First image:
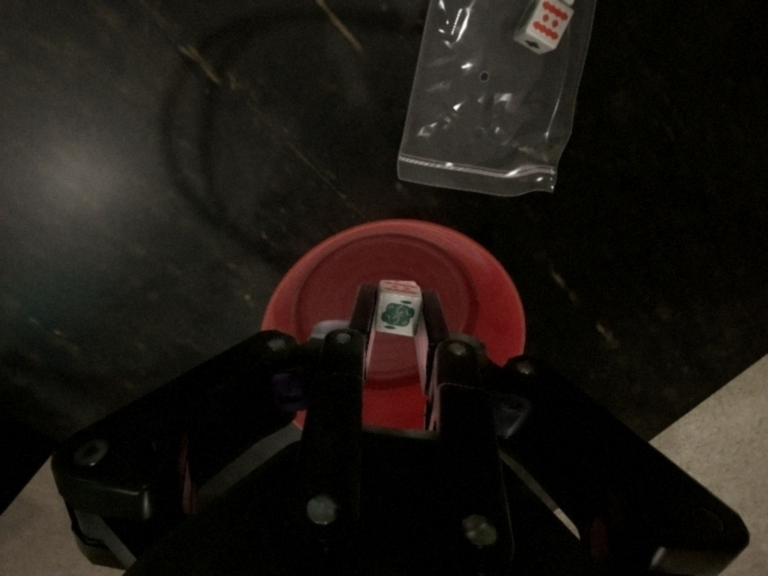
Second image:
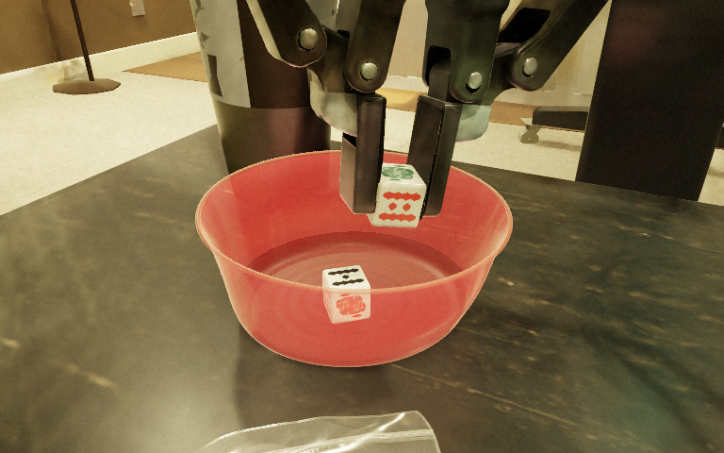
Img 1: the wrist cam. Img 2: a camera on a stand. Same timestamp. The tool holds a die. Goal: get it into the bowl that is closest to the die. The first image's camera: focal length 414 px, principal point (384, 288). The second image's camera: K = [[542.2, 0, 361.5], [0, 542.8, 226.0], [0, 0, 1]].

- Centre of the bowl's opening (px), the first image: (396, 352)
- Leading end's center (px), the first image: (397, 300)
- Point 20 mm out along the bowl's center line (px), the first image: (403, 377)
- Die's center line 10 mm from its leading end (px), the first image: (397, 308)
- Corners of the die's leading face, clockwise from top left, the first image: (380, 278), (420, 284), (414, 322), (375, 317)
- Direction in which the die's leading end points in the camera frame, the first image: [0.02, -0.28, 0.96]
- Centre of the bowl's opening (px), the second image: (355, 202)
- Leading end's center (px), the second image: (388, 215)
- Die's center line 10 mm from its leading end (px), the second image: (394, 189)
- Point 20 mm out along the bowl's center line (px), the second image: (355, 153)
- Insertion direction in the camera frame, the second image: [-0.02, 0.88, 0.47]
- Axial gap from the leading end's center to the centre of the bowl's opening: 7.8 mm
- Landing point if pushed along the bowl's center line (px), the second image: (387, 236)
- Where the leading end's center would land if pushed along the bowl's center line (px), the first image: (394, 293)
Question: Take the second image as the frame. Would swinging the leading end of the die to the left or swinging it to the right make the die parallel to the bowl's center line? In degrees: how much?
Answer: 9 deg right
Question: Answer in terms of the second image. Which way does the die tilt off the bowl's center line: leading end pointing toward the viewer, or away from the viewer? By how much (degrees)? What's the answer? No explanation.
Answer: 2 deg away
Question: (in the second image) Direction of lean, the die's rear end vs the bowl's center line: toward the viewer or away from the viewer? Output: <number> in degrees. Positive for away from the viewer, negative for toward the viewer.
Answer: -2
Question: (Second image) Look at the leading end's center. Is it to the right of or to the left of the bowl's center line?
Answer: Right
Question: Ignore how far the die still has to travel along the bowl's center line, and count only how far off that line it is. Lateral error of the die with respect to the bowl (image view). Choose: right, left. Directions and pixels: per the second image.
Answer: Right
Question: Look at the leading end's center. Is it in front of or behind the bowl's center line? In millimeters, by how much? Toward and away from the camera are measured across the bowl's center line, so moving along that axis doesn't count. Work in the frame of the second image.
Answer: 25.9 mm in front
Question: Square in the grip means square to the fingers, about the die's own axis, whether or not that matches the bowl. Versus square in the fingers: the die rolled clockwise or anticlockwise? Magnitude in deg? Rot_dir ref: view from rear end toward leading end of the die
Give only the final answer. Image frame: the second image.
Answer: 1 deg clockwise
